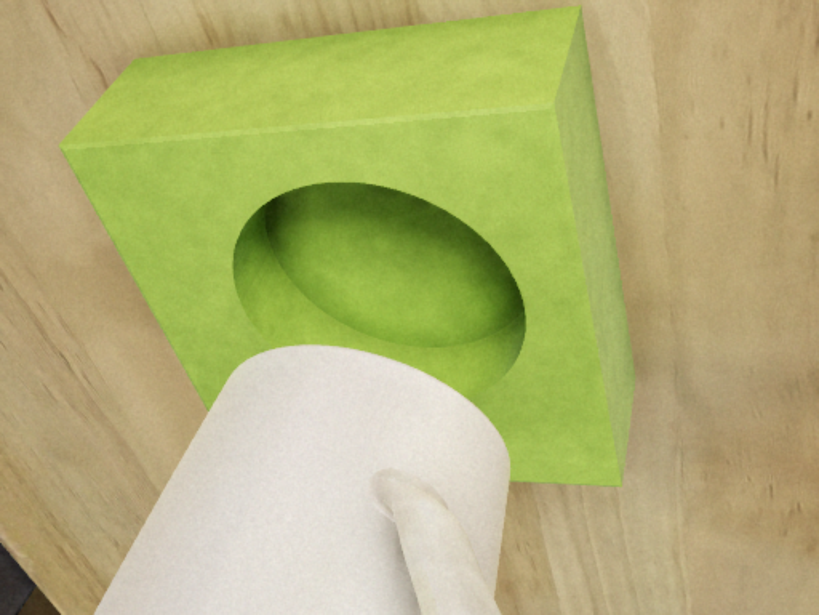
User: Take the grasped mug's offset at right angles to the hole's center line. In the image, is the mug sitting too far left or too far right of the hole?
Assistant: Right
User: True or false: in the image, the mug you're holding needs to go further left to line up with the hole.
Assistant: True
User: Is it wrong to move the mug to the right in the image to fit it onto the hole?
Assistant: Yes
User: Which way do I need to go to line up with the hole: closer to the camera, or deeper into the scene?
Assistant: Closer to the camera.
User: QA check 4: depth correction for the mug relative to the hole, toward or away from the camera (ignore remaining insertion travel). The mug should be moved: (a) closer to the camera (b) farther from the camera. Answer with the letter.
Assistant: a
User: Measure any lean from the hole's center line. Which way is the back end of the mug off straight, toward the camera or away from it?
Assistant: Away from the camera, by 6.1°.
